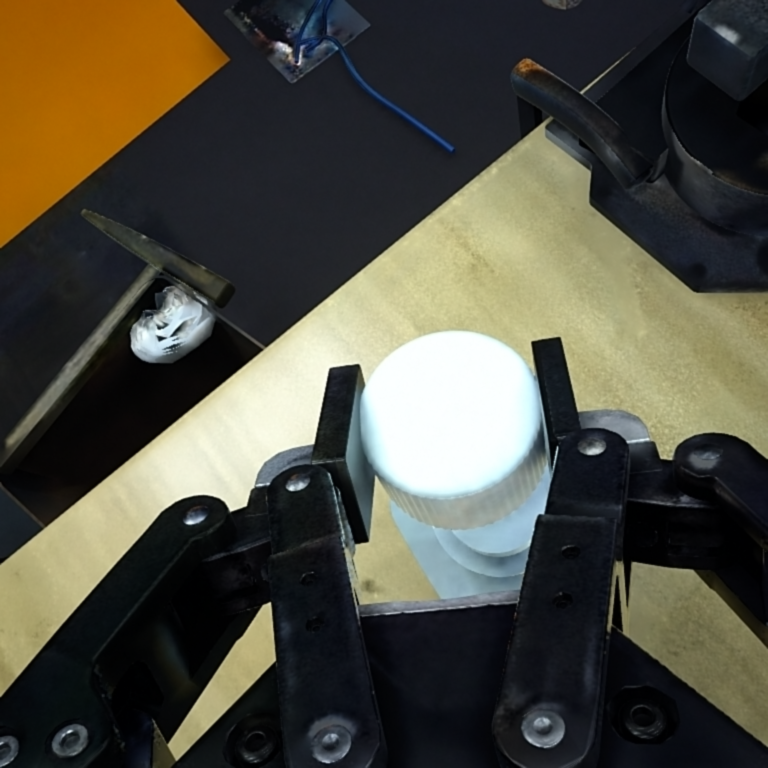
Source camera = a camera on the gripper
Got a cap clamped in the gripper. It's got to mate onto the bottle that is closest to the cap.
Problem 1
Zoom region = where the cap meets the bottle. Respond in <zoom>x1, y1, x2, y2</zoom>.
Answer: <zoom>290, 310, 580, 600</zoom>
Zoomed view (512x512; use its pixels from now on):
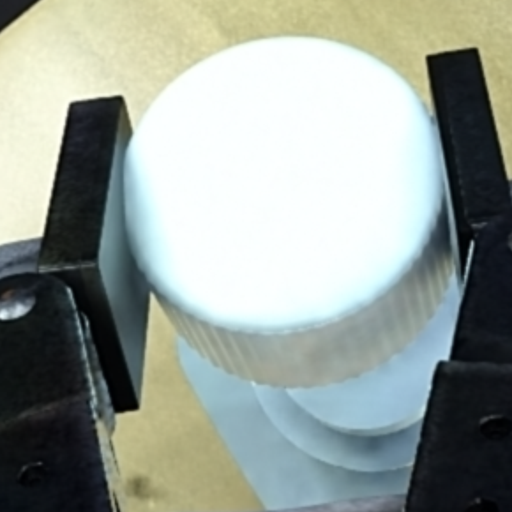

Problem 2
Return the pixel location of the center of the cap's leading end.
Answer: (301, 241)

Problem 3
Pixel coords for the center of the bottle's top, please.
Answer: (360, 334)

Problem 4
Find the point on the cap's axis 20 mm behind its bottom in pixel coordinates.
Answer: (276, 175)

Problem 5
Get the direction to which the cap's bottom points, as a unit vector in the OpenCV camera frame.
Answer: [0.23, 0.46, 0.86]

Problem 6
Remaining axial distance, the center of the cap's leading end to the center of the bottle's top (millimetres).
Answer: Hard to tell from nearly end-on: roughly 22 to 46 mm. A side view would settle it.

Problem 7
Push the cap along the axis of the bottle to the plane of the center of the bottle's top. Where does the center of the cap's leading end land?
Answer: (328, 287)

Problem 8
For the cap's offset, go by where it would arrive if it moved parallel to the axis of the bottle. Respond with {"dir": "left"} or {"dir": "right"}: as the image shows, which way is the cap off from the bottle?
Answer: {"dir": "left"}

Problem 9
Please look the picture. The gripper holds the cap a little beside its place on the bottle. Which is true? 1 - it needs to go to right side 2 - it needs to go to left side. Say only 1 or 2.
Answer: 1

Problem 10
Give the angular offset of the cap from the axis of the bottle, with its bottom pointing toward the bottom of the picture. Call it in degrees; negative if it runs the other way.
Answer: 11.2

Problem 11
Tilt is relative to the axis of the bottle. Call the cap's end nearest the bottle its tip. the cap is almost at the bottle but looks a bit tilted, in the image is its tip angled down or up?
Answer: its tip is angled down.

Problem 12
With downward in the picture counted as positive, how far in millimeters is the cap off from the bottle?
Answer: -7 mm

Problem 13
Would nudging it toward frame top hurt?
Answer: Yes
